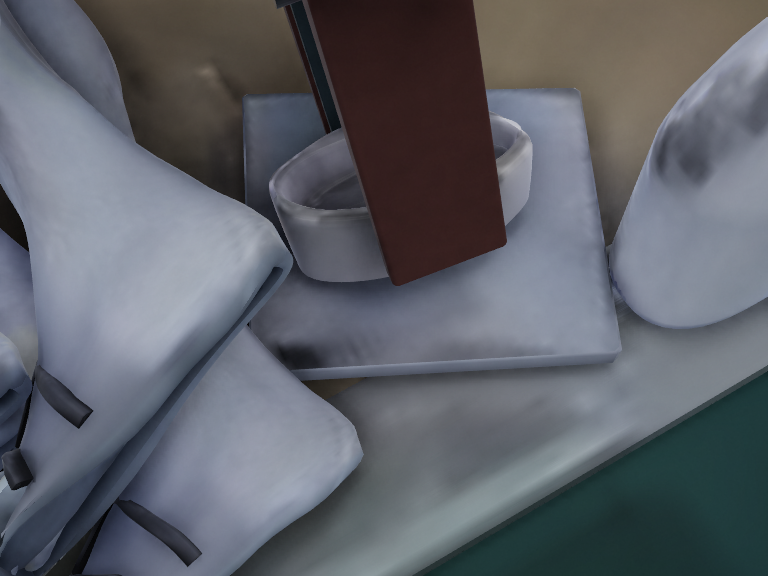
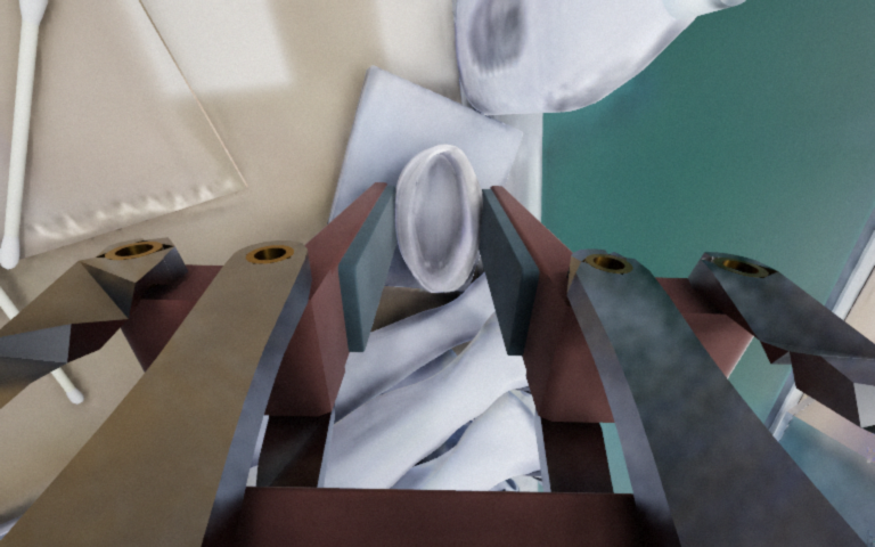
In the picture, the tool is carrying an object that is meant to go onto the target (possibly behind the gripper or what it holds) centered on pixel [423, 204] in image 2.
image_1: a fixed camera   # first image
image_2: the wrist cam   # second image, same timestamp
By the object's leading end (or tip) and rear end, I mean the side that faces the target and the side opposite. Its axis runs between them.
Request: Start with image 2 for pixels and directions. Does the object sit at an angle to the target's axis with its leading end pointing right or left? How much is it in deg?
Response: right, 11.8 degrees
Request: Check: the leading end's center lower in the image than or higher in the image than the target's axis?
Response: lower
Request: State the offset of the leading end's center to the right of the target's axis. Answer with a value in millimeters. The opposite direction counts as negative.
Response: 2.0
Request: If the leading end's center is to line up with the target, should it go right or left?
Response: left
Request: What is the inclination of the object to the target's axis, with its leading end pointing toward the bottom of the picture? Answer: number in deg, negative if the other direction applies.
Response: -0.9
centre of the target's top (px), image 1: [417, 213]
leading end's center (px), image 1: [408, 214]
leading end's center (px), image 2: [432, 213]
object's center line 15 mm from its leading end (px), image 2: [440, 225]
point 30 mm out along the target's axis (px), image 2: [458, 226]
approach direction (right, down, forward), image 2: [-0.37, -0.39, 0.84]
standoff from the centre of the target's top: 4.2 mm
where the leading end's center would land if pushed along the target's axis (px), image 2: [428, 210]
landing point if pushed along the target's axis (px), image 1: [409, 225]
